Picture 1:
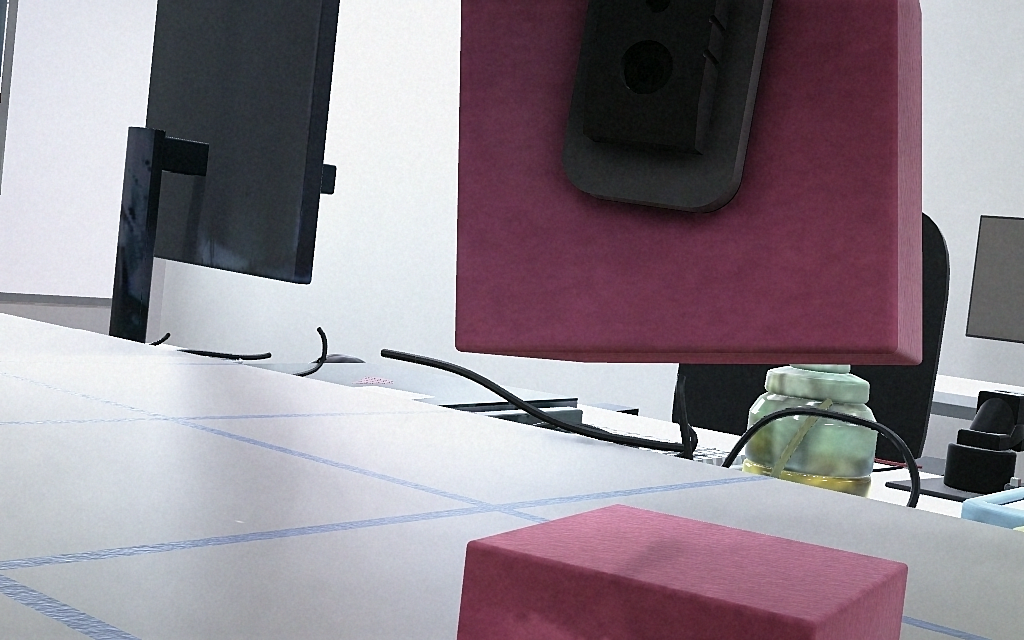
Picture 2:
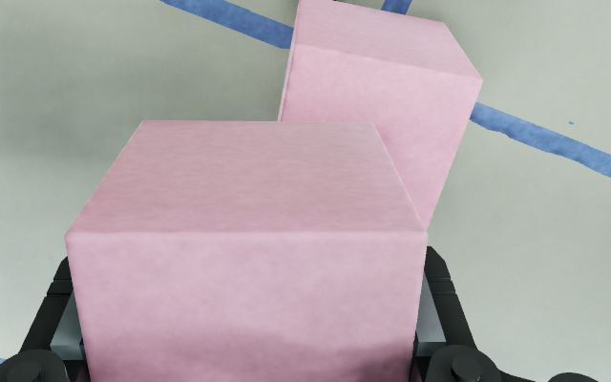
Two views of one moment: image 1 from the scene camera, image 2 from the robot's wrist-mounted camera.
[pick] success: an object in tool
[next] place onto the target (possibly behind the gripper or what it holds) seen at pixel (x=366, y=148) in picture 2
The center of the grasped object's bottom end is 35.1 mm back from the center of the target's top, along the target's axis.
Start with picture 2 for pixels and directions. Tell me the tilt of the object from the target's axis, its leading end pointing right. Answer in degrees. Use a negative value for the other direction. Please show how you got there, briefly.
Leading end at [260, 219]
50 mm back along its center line: [253, 341]
If it were straight, that would be at [238, 364]
The difference has a component of 16.6 px right
At about 5.06 px/mm, that's 16.6 / 5.06 = 3.3 mm
Its rear end leans asin(3.3 / 50) = 4° that way, so its leading end points left
Answer: -4
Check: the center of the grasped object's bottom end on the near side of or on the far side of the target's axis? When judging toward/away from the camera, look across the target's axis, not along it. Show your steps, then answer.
Picture 2: leading end at [260, 219], target at [366, 148]
Picture 1: leading end at [709, 359], target at [698, 552]
Let g be the gap along the axis, d the offset away from picture 2's camera, and s the offset to the right in picture 2
s ≈ -31.8 mm
In picture 2 it looks 14.4 mm out along the axis: 0.48 g + 0.86 d + 0.16 s = 14.4
In picture 1 it looks 28.0 mm out along the axis: 0.98 g - 0.03 d + 0.2 s = 28.0
Solving: g = 35.2 mm, d = 3.0 mm
Answer: far side
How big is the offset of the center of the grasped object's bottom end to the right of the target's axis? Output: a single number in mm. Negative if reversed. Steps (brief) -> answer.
Leading end at [260, 219], target at [366, 148]
Gap along the axis ≈ 35.1 mm
Pushed straight on, it lands at [269, 157]
Its miss has a component of 97.6 px left
Scale that way ≈ 3.07 px/mm
Offset = 97.6 / 3.07 = 31.8 mm
Answer: -31.8
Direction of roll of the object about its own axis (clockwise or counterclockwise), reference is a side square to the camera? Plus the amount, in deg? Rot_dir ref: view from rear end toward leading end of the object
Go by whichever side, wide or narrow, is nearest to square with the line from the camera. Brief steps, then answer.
Across its leading end, its midline runs from [151, 220] to [366, 219]
Square to the camera, that would run from [151, 214] to [365, 225]
So it's rolled about 3° counterclockwise
Answer: 3 degrees counterclockwise
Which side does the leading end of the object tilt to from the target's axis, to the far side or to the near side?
far side
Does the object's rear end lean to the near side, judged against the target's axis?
yes
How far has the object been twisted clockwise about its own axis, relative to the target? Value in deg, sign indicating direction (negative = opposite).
-9
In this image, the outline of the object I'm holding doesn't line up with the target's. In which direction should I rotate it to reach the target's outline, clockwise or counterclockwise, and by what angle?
Clockwise, 9°.
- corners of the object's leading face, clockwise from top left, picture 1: [452, 351], [897, 353], [922, 365], [581, 362]
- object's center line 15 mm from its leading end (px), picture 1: [709, 257]
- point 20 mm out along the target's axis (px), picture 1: [711, 437]
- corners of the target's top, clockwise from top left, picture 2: [294, 42], [486, 79], [426, 235], [263, 208]
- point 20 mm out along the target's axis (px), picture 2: [372, 180]
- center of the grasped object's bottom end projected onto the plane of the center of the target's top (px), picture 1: [681, 593]
